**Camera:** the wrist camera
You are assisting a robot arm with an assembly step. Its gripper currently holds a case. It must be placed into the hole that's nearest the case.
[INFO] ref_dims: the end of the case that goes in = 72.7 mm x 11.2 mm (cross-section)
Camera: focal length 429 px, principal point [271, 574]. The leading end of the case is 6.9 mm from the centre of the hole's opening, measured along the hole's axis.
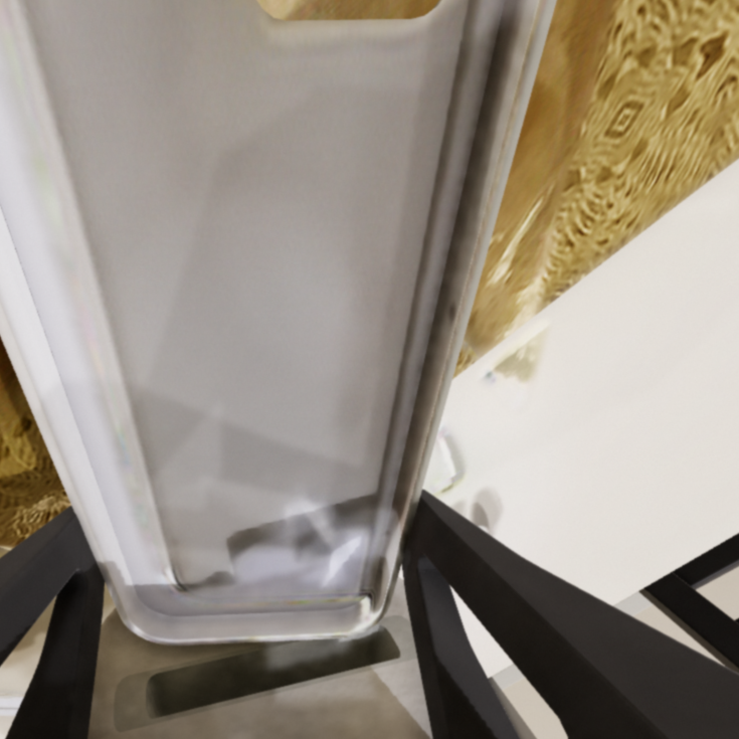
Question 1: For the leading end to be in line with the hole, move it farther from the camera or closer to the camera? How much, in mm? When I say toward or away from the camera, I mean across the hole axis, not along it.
closer, 8.1 mm
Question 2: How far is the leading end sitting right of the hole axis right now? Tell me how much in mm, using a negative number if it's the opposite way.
-5.4
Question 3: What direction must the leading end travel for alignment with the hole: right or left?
right
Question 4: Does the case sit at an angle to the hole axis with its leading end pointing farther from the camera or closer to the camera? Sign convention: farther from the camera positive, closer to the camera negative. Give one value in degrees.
0
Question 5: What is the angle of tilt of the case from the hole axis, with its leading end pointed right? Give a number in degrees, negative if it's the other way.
1
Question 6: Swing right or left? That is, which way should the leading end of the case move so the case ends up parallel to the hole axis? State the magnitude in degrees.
left, 1°
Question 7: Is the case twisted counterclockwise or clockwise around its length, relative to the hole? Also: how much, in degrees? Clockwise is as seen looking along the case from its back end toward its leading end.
clockwise, 13°
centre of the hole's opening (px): [276, 666]
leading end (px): [257, 630]
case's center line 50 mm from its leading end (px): [249, 484]
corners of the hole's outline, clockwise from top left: [143, 676], [383, 621], [403, 656], [147, 720]
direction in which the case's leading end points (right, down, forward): [0.01, 0.71, 0.70]
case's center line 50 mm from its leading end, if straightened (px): [253, 485]
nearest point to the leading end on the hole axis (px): [276, 652]
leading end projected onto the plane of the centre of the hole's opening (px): [258, 643]
